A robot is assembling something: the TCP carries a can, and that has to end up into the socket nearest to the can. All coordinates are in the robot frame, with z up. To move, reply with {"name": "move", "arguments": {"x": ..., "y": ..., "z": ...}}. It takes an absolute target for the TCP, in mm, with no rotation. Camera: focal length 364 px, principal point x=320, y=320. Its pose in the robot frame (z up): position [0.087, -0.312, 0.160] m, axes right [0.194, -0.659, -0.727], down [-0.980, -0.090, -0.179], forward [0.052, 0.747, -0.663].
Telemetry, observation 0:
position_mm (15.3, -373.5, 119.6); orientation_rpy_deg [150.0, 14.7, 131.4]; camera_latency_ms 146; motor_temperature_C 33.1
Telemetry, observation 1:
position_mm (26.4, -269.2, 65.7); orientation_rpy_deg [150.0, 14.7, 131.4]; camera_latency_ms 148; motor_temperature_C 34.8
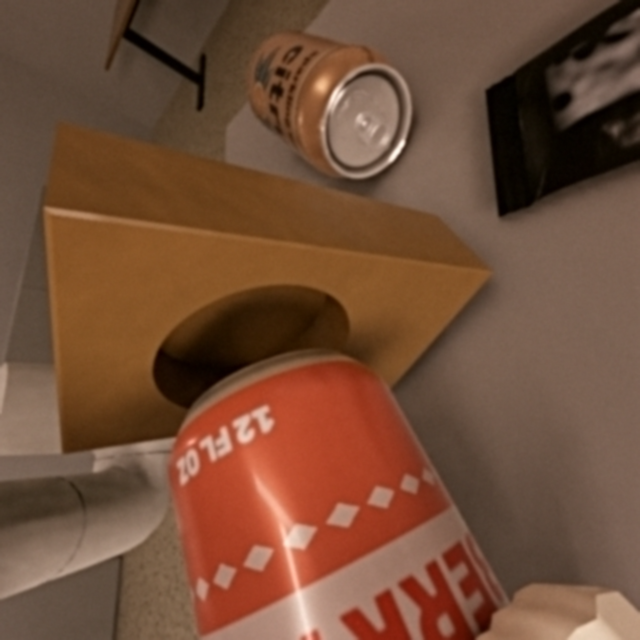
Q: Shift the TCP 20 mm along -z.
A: {"name": "move", "arguments": {"x": 26.4, "y": -269.2, "z": 45.7}}

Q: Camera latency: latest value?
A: 148 ms

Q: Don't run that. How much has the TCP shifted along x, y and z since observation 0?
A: (11.1, 104.3, -53.9)
